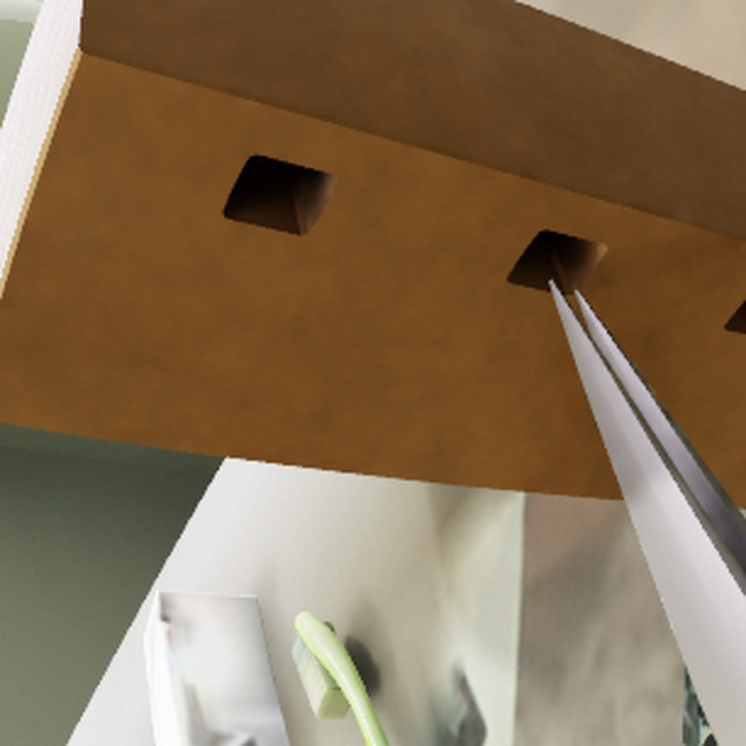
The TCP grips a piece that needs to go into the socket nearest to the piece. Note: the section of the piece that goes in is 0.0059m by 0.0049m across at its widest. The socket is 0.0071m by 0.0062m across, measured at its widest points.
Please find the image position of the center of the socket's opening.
(557, 263)

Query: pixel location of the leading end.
(564, 286)

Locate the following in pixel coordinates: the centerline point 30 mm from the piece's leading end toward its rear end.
(717, 577)

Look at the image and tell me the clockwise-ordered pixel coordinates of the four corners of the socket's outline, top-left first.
(540, 228), (611, 246), (572, 297), (502, 281)

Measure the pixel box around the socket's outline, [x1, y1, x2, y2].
[502, 228, 611, 297]

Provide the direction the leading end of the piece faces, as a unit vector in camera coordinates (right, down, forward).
[-0.38, -0.63, 0.68]

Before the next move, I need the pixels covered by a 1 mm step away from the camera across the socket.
8.1

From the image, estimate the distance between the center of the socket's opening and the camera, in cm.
9.3 cm

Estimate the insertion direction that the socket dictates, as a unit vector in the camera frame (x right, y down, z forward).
[-0.33, -0.66, 0.67]

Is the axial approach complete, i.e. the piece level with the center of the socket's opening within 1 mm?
Yes

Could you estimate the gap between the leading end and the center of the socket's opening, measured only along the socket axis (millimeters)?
0 mm

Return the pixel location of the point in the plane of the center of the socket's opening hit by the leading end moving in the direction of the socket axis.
(563, 284)

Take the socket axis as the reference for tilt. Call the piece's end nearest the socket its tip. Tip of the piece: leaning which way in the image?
Left

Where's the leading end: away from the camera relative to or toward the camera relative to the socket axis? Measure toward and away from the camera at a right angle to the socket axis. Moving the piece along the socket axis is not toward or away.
Away

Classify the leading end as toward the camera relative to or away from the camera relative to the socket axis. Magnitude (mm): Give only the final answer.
Away, 3 mm

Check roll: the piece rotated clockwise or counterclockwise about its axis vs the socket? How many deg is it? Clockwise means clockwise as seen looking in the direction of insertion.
Clockwise, 10 deg

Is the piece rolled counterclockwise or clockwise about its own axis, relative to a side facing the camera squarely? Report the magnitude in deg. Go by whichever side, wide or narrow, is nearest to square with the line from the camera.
Counterclockwise, 30 deg
